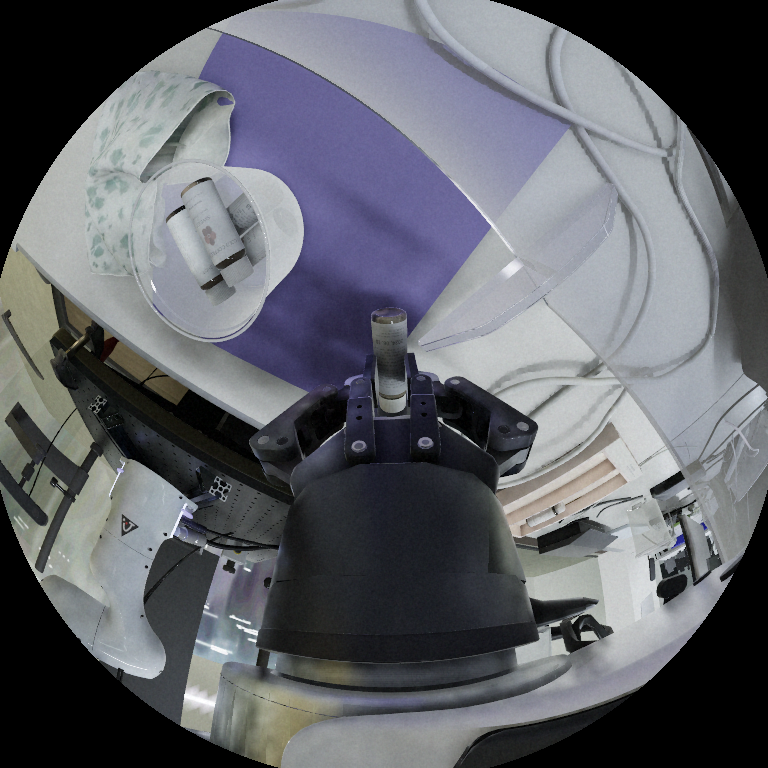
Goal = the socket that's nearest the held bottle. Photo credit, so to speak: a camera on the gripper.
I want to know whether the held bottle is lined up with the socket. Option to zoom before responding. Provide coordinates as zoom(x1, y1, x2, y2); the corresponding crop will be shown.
zoom(280, 270, 460, 450)
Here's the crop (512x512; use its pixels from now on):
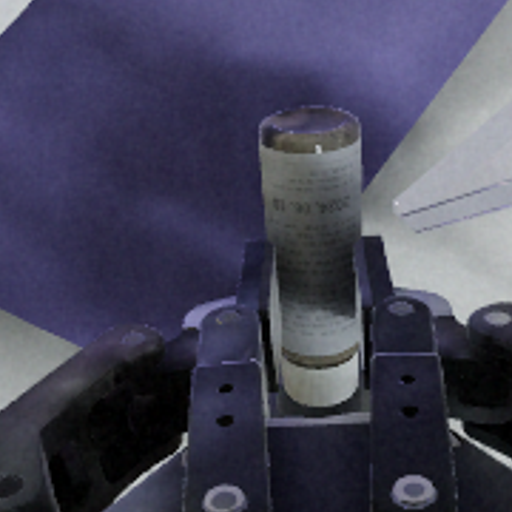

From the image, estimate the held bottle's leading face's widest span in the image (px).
74 px

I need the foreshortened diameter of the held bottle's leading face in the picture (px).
46 px

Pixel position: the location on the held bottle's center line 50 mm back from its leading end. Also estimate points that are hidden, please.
(314, 225)

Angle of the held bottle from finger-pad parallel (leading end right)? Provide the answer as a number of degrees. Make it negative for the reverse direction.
-1.1

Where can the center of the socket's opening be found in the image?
(319, 399)

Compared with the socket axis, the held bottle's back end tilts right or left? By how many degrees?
left, 0.3 deg

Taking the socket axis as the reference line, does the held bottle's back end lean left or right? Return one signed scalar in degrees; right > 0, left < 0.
-0.3

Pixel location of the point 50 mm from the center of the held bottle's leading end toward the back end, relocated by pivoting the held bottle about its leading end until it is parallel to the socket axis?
(315, 238)

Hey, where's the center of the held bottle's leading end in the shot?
(320, 384)

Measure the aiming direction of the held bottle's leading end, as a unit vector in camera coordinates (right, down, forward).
[0.05, 0.83, 0.56]

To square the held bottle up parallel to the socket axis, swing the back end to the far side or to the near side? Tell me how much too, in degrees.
near side, 6.9 deg

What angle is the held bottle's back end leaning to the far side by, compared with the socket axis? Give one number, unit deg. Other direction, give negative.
6.9

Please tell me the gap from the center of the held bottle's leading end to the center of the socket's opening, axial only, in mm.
5 mm

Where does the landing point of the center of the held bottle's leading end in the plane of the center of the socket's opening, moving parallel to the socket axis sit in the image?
(321, 397)

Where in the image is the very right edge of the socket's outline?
(362, 397)
